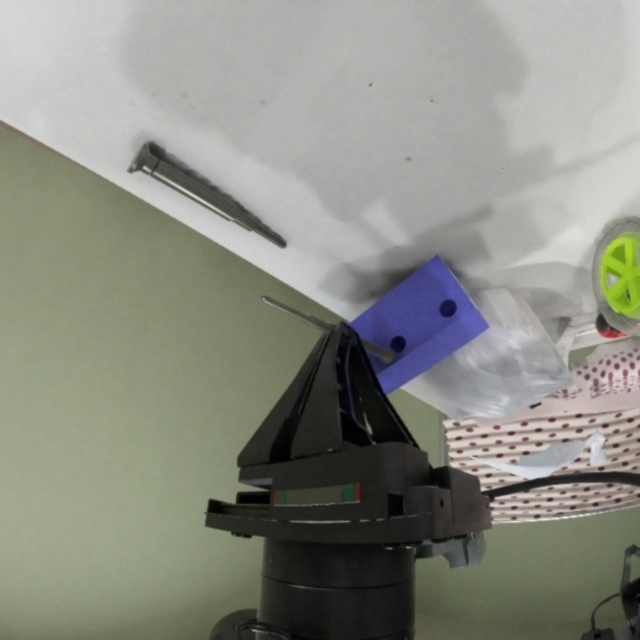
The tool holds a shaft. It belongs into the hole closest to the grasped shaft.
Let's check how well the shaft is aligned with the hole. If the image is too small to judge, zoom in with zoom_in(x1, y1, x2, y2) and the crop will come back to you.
zoom_in(340, 320, 440, 420)
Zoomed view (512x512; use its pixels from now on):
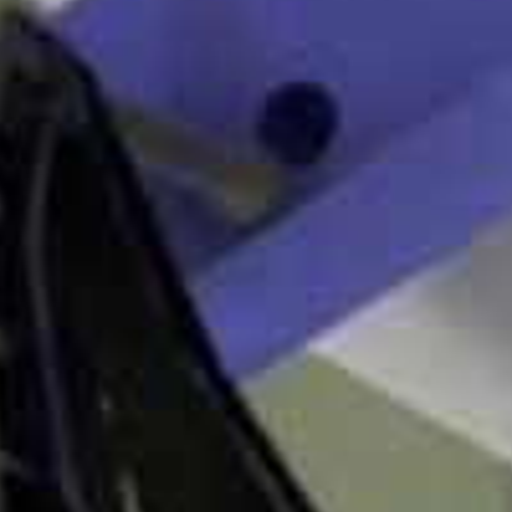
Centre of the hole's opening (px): x=296, y=125
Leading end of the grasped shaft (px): x=248, y=184
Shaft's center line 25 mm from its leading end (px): x=133, y=131
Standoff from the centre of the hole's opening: 1 mm
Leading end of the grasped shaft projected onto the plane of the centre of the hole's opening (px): x=253, y=186
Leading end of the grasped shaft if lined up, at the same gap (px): x=291, y=122
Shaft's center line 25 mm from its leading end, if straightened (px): x=136, y=137
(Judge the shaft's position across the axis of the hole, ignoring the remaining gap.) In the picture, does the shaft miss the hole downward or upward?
It misses downward in the picture.
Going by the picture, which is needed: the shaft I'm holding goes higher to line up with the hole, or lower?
higher
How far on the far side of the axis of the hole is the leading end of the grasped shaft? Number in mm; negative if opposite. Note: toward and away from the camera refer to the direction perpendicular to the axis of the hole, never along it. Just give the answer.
2
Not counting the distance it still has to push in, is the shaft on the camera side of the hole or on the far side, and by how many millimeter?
On the far side, 2 mm.
